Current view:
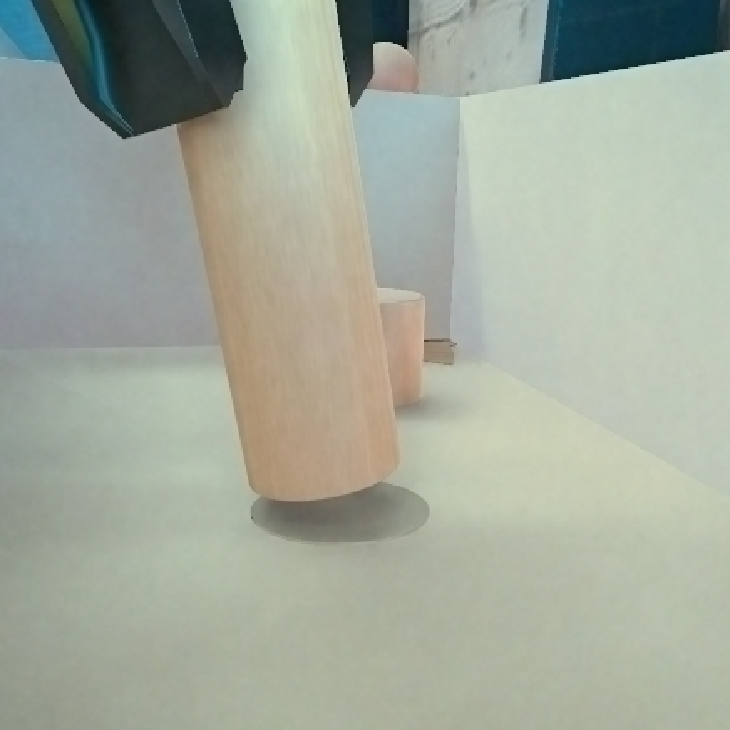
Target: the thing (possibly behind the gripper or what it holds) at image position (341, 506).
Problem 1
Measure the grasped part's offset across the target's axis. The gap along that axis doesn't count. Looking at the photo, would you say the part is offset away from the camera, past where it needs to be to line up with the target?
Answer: Yes

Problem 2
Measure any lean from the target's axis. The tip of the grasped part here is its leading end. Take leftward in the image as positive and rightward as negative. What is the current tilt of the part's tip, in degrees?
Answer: -10°

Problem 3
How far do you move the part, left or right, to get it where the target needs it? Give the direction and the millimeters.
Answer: 3.0 mm right

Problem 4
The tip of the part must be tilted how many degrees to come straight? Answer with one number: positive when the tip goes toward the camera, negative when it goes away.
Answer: +2°

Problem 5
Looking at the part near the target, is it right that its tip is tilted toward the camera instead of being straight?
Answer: No
